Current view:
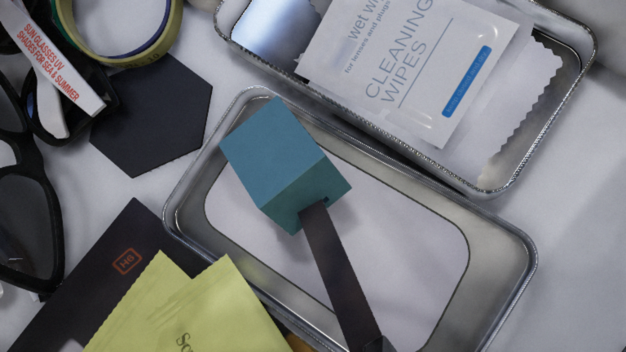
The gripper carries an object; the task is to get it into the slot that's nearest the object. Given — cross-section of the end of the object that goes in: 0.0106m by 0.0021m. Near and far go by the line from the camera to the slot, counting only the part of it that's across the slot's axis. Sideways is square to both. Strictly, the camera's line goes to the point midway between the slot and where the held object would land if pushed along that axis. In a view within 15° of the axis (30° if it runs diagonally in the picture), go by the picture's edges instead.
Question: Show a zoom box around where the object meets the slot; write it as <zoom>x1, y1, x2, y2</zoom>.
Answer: <zoom>250, 170, 390, 310</zoom>
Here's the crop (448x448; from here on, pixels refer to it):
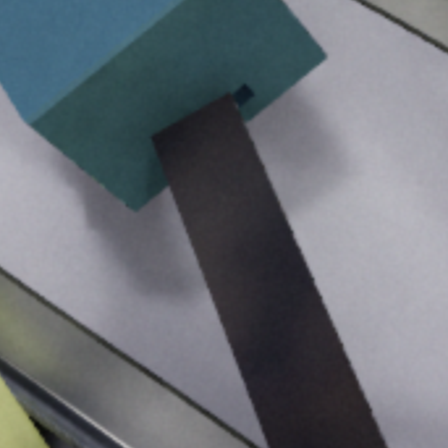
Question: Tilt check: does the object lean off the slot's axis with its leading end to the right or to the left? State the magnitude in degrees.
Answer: Right, 10°
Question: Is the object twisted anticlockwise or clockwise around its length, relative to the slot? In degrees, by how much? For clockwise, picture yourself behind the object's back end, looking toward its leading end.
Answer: Clockwise, 7°
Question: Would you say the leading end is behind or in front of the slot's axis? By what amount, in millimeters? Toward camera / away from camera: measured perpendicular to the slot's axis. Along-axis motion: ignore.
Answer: In front, 3 mm
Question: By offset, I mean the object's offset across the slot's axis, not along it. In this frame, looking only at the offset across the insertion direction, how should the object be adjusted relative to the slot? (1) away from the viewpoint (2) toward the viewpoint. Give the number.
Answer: 1
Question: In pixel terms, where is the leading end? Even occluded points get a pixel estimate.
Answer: (192, 116)
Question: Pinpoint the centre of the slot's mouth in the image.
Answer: (211, 120)
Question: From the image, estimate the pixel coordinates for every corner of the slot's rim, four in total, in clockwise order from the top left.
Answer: (167, 146), (245, 83), (255, 94), (178, 156)
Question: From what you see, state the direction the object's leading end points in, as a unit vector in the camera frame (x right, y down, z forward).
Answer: [-0.32, -0.71, 0.62]
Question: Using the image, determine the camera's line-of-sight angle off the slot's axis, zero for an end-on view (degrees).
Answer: 55°
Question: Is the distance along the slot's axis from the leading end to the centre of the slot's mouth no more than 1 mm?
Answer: Yes
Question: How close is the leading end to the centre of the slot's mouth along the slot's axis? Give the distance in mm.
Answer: 0 mm
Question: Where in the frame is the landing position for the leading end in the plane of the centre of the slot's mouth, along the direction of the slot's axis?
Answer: (190, 114)
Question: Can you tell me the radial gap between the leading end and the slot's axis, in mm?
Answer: 4 mm
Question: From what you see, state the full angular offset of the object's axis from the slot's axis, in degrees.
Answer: 10°
